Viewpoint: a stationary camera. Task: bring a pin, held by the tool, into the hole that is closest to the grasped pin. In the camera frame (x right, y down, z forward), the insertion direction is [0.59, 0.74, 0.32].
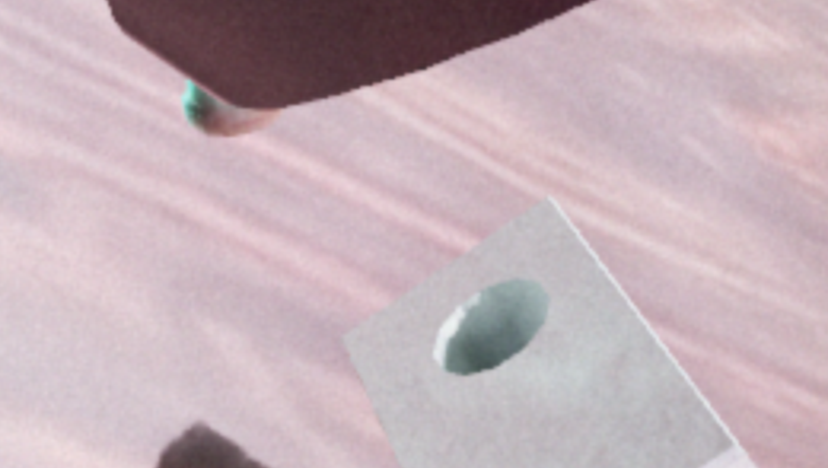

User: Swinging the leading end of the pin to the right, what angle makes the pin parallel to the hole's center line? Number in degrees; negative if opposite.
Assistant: 25

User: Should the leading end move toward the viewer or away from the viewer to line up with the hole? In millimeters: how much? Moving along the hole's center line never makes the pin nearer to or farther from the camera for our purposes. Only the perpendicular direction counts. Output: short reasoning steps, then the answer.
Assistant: Leading end at (235, 109), hole at (490, 326)
Gap along the axis ≈ 23.1 mm
Pushed straight in, it lands at (422, 349)
Its miss has a component of 21.9 px away from the viewer
Scale that way ≈ 8.07 px/mm
Offset = 21.9 / 8.07 = 2.7 mm
Final answer: toward, 2.7 mm

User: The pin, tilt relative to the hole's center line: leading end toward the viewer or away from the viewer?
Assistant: away

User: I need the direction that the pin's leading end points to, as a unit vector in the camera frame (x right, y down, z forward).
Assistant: [0.18, 0.87, 0.47]

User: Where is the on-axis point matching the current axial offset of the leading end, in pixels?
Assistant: (303, 79)
